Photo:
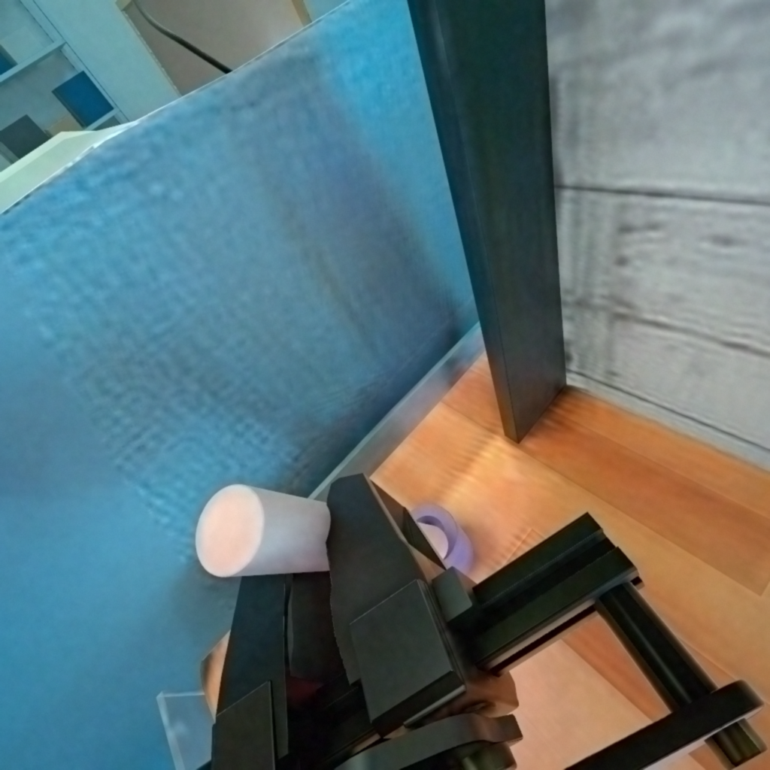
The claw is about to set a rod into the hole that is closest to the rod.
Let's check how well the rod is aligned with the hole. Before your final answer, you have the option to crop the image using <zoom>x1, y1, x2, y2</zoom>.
<zoom>390, 480, 500, 590</zoom>
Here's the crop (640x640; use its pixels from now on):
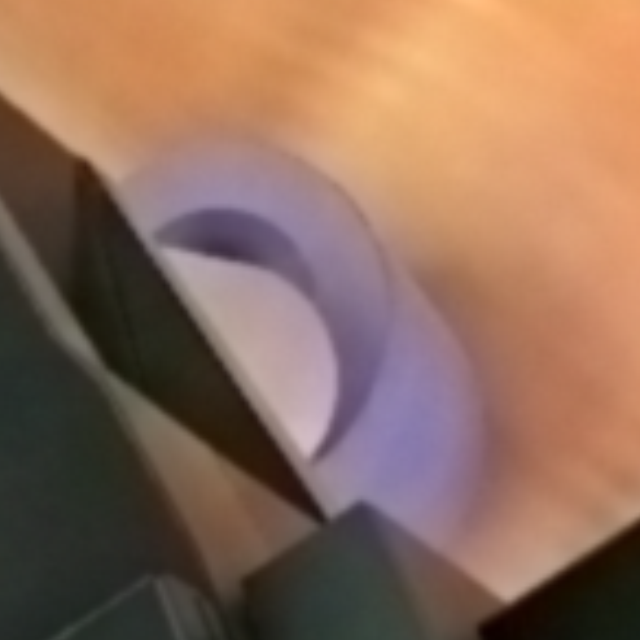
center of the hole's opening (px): (213, 315)
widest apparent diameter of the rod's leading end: 226 px
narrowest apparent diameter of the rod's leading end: 201 px
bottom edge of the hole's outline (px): (220, 428)
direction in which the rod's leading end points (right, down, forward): [0.40, 0.36, 0.84]
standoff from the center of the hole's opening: 4.3 mm
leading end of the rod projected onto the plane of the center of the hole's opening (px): (252, 391)
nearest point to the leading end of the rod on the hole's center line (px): (195, 297)
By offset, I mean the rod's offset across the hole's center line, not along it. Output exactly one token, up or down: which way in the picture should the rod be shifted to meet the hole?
up
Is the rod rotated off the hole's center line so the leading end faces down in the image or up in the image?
up
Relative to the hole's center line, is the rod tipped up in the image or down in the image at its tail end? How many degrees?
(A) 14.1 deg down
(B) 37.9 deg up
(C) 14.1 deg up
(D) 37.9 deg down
A
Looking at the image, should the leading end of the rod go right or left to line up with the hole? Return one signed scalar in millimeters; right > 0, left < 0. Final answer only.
-2.6
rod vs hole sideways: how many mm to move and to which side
2.6 mm, left
